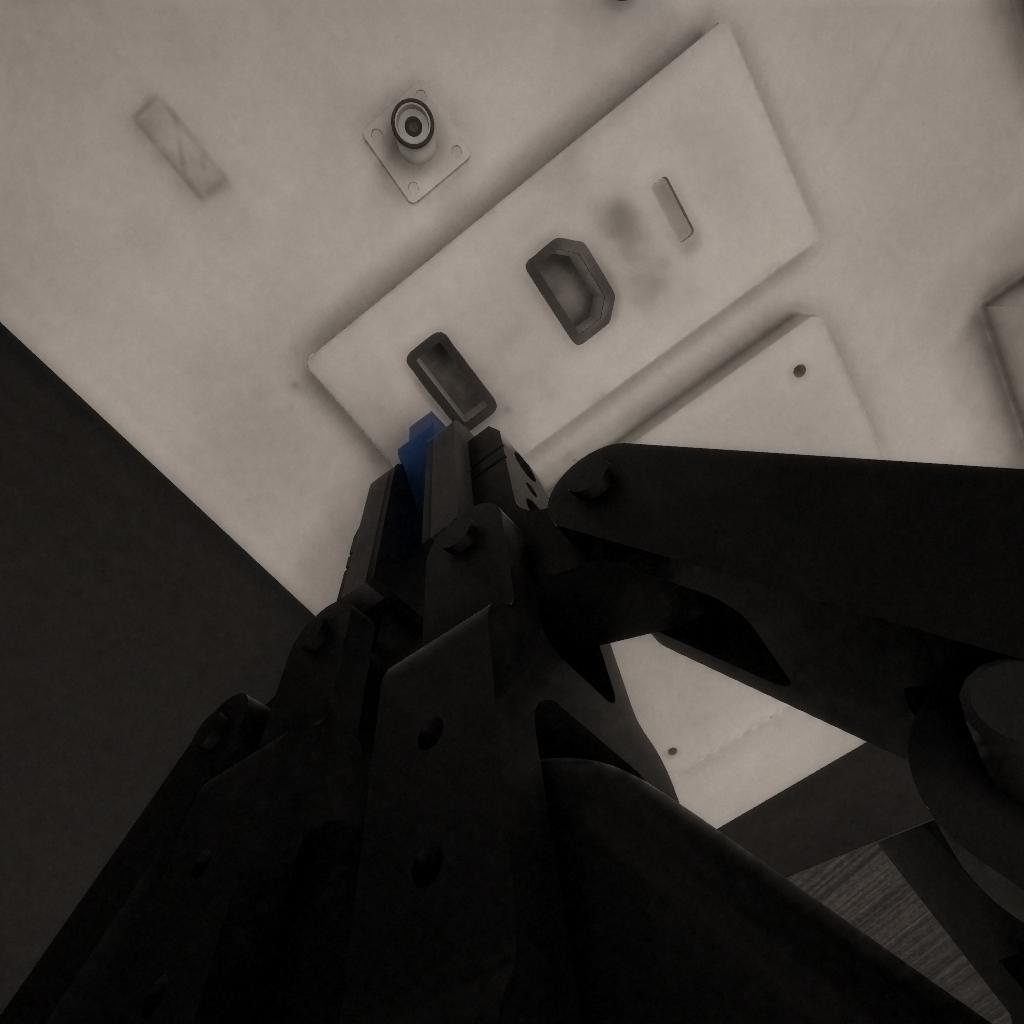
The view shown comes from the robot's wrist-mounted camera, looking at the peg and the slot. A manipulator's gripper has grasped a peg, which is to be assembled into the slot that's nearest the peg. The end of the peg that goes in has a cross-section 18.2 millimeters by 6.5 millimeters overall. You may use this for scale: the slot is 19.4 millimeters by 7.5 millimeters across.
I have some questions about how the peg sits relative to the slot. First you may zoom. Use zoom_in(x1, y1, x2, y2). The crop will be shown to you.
zoom_in(330, 280, 640, 590)
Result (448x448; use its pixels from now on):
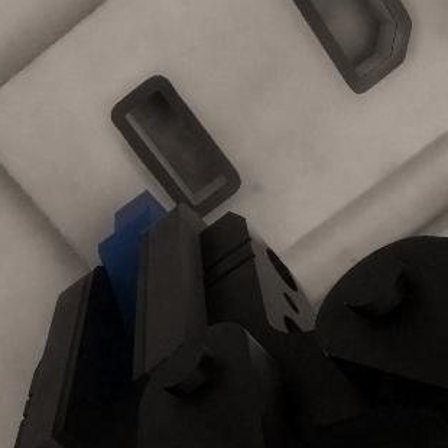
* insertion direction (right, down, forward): [-0.10, -0.37, 0.92]
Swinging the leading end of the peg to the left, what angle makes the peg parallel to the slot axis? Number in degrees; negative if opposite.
-2
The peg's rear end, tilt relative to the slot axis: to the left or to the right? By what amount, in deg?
right, 2°
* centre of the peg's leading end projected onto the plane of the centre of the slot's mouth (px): (168, 220)
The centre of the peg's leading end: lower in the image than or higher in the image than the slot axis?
lower
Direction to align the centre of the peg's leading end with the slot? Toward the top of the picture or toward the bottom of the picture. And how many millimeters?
up, 12.1 mm
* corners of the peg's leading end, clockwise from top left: (114, 213), (146, 188), (219, 266), (188, 287)
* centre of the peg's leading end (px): (168, 240)
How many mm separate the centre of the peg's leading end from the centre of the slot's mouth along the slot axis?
Hard to tell from nearly end-on: about 9 to 24 mm. A side view would settle it.
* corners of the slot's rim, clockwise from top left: (123, 116), (158, 88), (229, 182), (194, 208)
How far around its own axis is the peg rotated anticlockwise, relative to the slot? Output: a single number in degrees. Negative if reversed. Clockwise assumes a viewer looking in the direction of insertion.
1
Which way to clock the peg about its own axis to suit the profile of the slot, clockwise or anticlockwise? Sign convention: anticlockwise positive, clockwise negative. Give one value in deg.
-1
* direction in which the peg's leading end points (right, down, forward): [-0.14, -0.59, 0.79]
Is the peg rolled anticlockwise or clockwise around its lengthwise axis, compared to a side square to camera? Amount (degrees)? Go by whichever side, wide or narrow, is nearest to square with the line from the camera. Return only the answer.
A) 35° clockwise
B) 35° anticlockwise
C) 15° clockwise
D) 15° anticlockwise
B
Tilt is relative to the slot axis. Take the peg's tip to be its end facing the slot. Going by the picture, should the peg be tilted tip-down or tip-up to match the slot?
tip-down
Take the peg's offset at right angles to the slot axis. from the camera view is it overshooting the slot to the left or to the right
to the left
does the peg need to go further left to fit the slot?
no
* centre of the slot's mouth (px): (177, 149)
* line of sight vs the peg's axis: 30°
